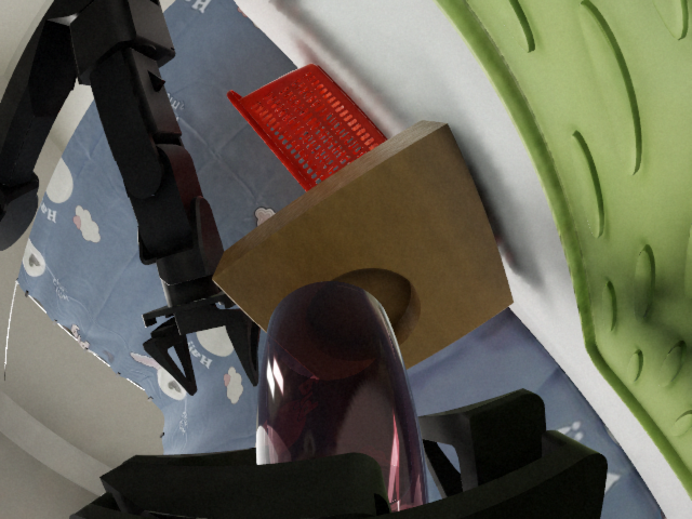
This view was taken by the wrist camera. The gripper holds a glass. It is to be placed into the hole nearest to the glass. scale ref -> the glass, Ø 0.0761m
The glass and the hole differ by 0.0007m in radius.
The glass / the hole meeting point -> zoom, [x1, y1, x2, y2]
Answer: [150, 189, 480, 519]
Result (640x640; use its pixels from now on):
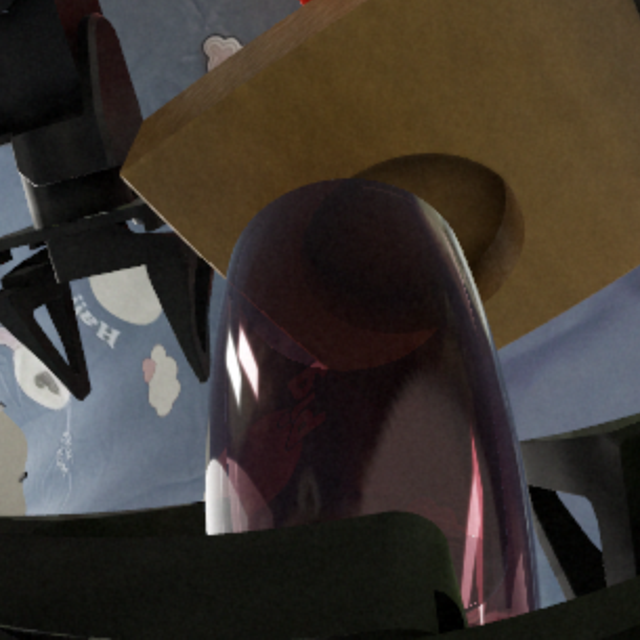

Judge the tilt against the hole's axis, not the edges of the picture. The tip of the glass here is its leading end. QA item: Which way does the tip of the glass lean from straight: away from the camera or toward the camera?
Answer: The tip leans 9.0° away from the camera.

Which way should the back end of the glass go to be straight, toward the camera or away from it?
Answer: Away from the camera, by 9.0°.

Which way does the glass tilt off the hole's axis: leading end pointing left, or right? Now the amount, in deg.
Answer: 1.5 degrees right

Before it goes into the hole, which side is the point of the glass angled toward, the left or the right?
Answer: It's angled toward the right.

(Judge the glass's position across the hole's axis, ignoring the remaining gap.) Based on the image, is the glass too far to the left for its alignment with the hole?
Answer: Yes

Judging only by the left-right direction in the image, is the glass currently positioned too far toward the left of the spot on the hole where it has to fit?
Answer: Yes
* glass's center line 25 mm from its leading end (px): [351, 335]
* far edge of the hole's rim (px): [430, 329]
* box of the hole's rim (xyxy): [301, 153, 524, 333]
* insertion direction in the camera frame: [-0.15, -0.46, 0.88]
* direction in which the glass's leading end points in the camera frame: [-0.09, -0.32, 0.94]
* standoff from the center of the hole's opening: 11.8 mm
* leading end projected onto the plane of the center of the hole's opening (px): [343, 264]
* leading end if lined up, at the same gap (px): [423, 276]
